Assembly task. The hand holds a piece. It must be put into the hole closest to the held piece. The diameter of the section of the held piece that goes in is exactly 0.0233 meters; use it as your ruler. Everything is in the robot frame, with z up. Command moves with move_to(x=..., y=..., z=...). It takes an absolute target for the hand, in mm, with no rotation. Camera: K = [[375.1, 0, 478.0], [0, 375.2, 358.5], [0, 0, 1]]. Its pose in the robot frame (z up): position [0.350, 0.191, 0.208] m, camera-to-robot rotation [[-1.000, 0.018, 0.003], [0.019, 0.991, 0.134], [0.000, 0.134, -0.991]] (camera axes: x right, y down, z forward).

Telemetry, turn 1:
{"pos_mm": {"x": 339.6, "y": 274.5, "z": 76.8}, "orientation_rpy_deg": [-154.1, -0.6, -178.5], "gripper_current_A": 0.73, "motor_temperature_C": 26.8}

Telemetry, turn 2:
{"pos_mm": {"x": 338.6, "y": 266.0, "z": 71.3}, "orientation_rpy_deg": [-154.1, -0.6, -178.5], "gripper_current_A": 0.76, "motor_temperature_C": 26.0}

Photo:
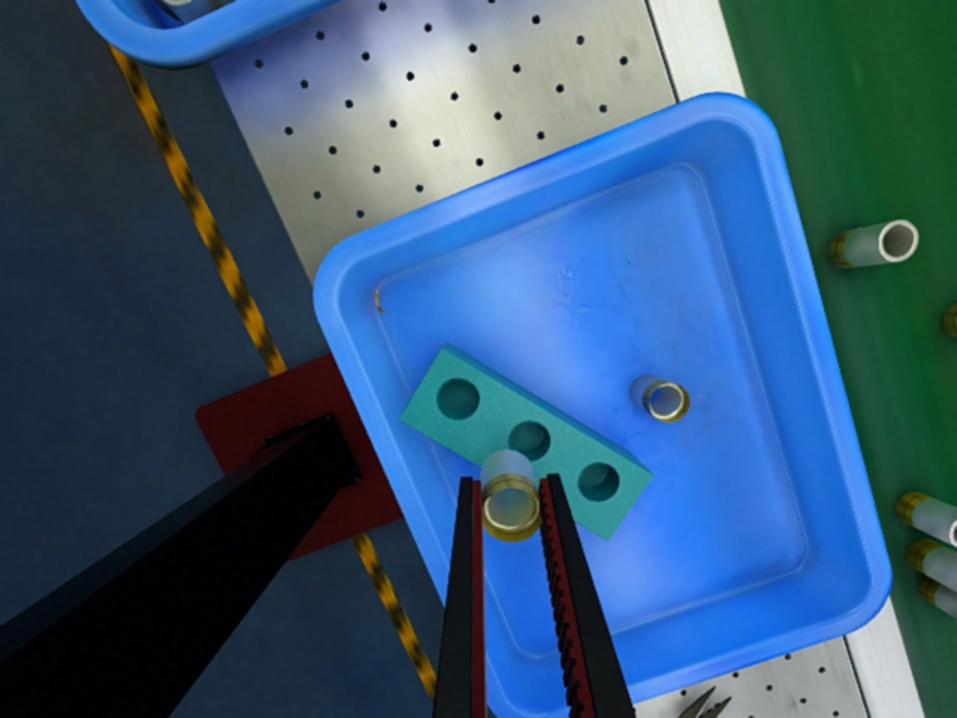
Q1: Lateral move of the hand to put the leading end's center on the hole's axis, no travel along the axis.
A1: move_to(x=322.6, y=267.3, z=71.3)
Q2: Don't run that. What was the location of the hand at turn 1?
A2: {"x": 339.6, "y": 274.5, "z": 76.8}
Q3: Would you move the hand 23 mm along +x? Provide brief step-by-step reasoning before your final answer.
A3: Now at {"x": 338.6, "y": 266.0, "z": 71.3}
Move by {"x": 23.0, "y": 0.0, "z": 0.0}
x: 338.6 + 23.0 = 361.6
y: 266.0 + 0.0 = 266.0
z: 71.3 + 0.0 = 71.3
Answer: move_to(x=361.6, y=266.0, z=71.3)
